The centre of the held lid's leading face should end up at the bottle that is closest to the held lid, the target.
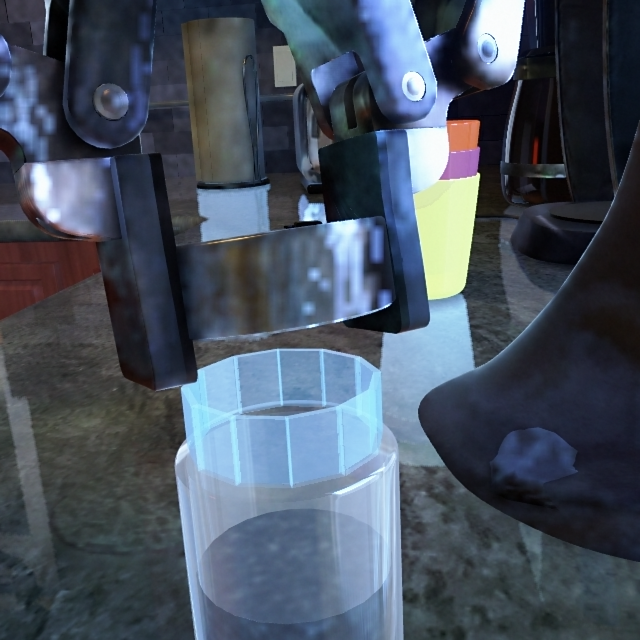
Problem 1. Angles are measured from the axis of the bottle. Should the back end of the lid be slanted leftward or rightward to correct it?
It should be slanted rightward.
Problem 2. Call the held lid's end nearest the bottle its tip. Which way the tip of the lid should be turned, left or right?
It should be turned to the left.
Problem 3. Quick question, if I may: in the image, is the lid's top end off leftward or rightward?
It is off 5° leftward.
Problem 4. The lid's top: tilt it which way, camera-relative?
Toward the camera.
